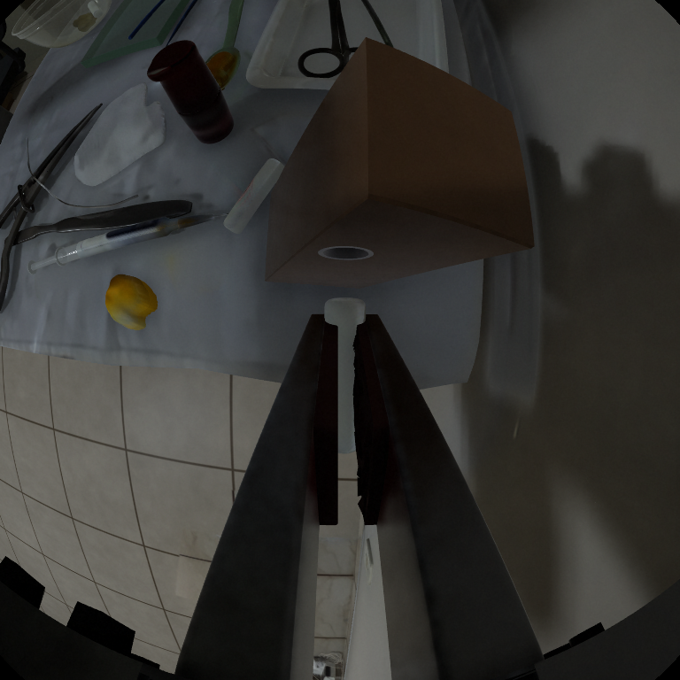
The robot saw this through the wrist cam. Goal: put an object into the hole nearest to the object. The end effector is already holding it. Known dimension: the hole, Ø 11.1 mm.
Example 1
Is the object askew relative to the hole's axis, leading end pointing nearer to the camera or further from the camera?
Nearer
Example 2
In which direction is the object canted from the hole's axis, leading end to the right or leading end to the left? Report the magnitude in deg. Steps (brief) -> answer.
Leading end at (345, 298)
30 mm back along its center line: (344, 415)
If it were straight, that would be at (342, 424)
The difference has a component of 1.9 px to the right
At about 4.0 px/mm, that's 1.9 / 4.0 = 0.5 mm
Its rear end leans asin(0.5 / 30) = 1° that way, so its leading end points to the left
So: 1° left
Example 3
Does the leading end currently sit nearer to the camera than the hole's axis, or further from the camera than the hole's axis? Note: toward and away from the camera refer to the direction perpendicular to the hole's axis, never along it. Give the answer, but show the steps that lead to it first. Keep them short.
Leading end at (345, 298), hole at (345, 253)
Gap along the axis ≈ 11.5 mm
Pushed straight in, it lands at (346, 251)
Its miss has a component of 2.1 px nearer to the camera
Scale that way ≈ 1.03 px/mm
Offset = 2.1 / 1.03 = 2.0 mm
So: Nearer
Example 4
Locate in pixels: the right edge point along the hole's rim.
(368, 254)
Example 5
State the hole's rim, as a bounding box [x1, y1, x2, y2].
[323, 247, 368, 258]
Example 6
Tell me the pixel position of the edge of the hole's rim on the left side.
(323, 253)
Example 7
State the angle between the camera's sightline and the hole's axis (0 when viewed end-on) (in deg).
76
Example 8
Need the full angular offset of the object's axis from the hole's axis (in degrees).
12
